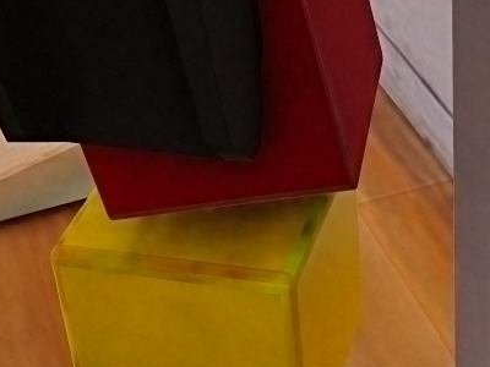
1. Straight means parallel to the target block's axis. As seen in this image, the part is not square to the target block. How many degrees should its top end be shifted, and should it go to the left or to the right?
10 degrees, to the right
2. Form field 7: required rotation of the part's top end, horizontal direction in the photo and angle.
Right, 10°
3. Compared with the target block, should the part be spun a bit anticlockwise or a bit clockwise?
clockwise
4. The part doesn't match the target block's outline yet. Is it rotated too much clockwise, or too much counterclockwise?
It's rotated too much counterclockwise.
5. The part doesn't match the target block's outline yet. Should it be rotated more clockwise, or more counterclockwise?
It should be rotated more clockwise.
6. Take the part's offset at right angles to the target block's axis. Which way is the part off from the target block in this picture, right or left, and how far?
Right, 6.2 mm
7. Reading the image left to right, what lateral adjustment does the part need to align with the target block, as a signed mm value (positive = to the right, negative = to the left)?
-6.2 mm
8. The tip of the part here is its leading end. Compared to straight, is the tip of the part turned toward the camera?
Yes
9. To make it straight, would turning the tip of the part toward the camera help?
No
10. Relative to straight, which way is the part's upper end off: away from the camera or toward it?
Its upper end is off away from the camera.
